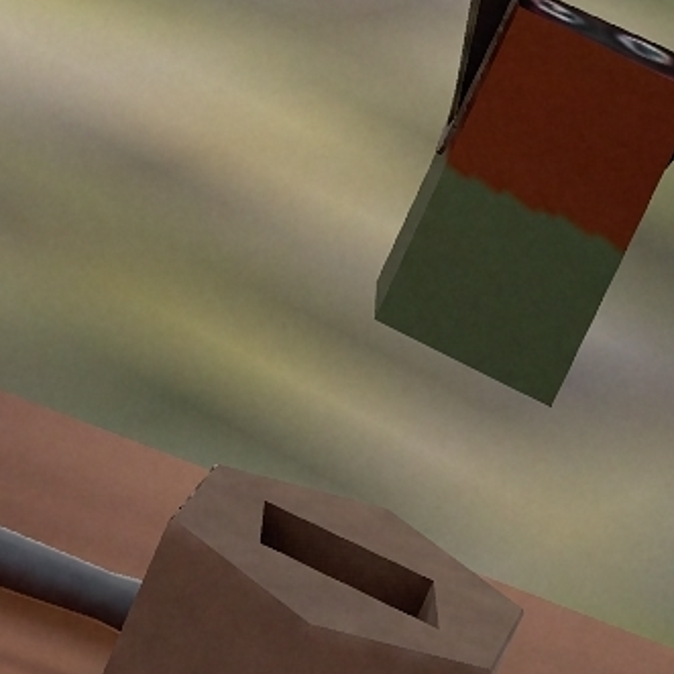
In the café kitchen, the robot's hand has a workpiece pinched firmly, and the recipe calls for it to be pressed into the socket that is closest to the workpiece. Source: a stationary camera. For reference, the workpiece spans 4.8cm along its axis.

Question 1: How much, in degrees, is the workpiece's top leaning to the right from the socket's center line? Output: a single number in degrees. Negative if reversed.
1
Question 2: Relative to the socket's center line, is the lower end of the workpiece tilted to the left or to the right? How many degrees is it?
left, 1 degree
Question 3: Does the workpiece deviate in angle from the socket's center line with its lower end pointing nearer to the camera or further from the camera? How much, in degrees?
further, 1 degree
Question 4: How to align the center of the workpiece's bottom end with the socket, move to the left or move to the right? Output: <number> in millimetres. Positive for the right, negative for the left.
-1.7
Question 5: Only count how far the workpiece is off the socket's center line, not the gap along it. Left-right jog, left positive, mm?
1.7 mm
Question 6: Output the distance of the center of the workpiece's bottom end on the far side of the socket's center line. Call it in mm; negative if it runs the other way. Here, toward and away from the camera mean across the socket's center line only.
1.0
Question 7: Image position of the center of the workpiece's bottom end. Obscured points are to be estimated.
x=462, y=343
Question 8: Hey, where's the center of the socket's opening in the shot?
x=350, y=564
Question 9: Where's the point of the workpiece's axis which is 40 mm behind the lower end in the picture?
x=583, y=85
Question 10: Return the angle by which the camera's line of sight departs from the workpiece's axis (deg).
72 degrees
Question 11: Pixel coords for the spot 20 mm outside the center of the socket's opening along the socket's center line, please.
x=406, y=438
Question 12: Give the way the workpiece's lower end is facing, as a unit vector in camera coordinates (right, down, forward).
[-0.38, 0.87, 0.32]
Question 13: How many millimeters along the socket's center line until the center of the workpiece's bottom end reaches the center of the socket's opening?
35.3 mm
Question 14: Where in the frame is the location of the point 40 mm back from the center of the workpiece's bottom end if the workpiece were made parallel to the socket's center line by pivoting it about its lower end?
x=579, y=82
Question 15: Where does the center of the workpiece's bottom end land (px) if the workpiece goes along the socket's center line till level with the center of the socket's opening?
x=362, y=566
